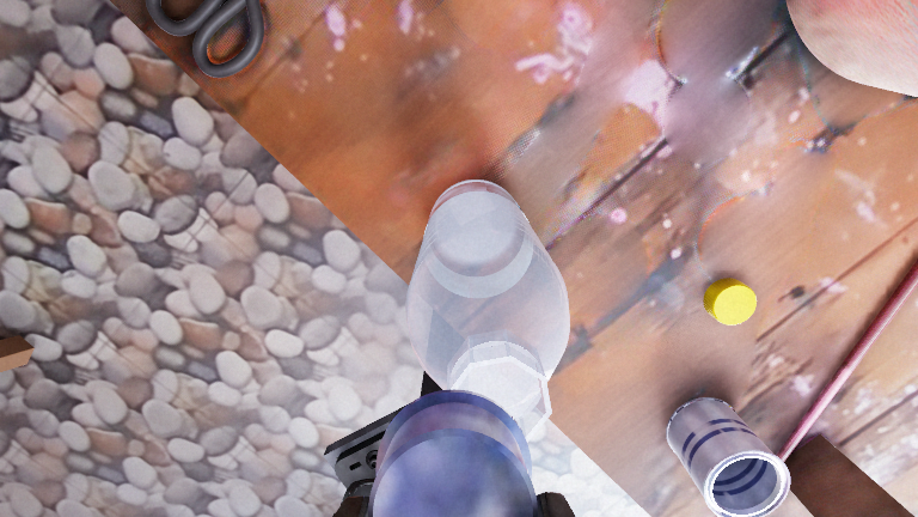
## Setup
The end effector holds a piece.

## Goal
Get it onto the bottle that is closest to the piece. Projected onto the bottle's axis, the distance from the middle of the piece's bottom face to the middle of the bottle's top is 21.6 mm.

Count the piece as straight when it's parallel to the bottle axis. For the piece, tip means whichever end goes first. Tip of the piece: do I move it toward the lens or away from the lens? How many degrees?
Toward the lens, 15°
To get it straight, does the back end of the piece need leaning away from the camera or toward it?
Away from the camera
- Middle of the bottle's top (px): [499, 403]
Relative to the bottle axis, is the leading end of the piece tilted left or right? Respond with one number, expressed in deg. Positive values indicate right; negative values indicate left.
-1
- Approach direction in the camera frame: [0.00, -0.28, 0.96]
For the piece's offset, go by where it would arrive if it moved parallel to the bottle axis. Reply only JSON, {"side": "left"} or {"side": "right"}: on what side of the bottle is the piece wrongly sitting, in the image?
{"side": "left"}
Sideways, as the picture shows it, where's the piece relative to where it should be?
Too far left
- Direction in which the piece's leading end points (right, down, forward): [0.00, -0.02, 1.00]
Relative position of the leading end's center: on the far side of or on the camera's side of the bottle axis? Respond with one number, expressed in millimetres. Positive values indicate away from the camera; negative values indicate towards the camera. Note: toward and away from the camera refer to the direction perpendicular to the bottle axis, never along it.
+0.7
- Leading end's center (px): [454, 465]
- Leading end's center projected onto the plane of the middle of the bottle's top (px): [455, 408]
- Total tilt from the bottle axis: 15°
